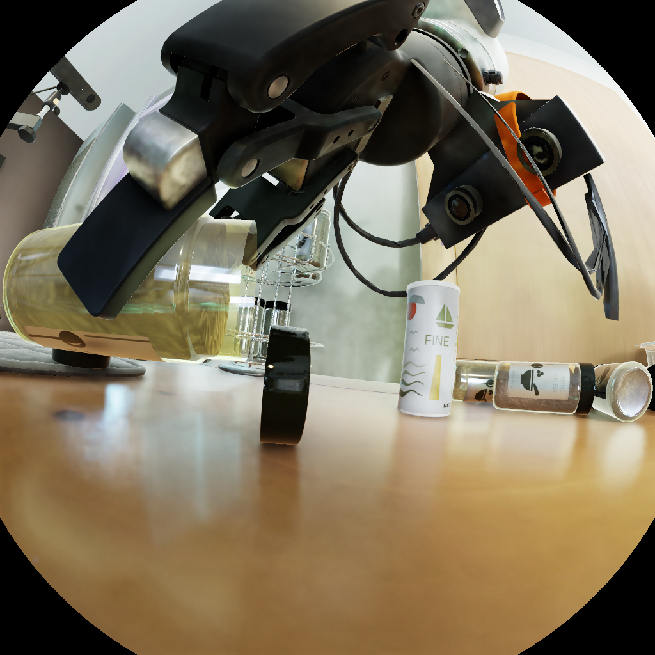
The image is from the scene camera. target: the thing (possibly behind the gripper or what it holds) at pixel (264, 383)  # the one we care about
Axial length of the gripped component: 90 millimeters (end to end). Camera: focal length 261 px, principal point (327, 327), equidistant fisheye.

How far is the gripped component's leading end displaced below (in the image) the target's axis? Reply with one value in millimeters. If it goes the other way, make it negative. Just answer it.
-29

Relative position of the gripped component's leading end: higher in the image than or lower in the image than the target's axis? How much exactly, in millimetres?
Higher, 29 mm

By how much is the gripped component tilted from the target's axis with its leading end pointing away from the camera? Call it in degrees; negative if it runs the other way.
-1

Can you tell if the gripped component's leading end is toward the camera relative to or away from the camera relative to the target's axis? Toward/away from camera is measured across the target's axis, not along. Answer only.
Toward

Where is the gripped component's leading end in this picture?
(249, 291)

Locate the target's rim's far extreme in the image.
(265, 376)

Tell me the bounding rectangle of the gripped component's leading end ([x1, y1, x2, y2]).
[238, 220, 257, 361]

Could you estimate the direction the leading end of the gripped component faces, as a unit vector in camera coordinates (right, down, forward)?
[0.98, 0.05, 0.20]

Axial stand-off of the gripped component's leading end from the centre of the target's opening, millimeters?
7 mm

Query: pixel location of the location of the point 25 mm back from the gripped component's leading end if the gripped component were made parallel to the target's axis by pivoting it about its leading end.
(169, 282)

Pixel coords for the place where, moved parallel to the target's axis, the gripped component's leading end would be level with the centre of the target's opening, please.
(273, 294)

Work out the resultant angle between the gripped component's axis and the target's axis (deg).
4 deg
